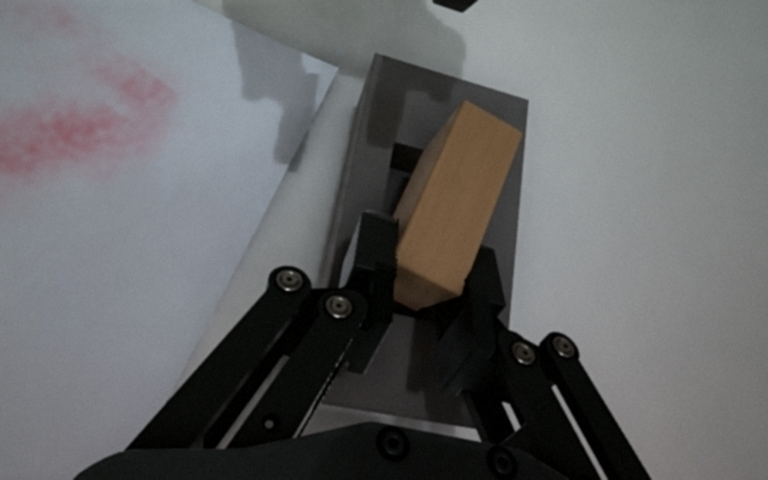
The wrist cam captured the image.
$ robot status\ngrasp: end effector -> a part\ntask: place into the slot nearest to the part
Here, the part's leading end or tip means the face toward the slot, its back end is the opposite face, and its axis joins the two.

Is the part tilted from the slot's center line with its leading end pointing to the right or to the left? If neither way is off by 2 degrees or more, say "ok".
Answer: ok

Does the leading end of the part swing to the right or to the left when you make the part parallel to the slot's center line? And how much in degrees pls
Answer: right, 1.1 degrees

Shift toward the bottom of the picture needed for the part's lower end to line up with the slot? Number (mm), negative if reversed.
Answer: 0.3

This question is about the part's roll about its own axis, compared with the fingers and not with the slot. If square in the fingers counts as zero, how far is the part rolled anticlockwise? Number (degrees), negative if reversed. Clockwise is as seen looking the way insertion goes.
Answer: -12.2

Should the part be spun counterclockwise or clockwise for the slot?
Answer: Counterclockwise

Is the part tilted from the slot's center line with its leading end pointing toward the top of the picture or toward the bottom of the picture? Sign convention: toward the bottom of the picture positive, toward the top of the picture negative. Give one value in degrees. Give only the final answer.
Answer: -0.1

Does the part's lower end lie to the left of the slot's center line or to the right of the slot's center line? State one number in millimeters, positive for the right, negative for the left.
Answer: 0.5

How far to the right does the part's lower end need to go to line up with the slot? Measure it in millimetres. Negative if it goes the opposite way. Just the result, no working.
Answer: -0.5
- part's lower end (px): [420, 226]
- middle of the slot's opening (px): [417, 228]
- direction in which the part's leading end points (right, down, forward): [-0.25, 0.25, 0.94]
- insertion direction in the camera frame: [-0.23, 0.25, 0.94]
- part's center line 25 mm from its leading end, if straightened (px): [453, 197]
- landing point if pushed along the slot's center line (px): [418, 228]
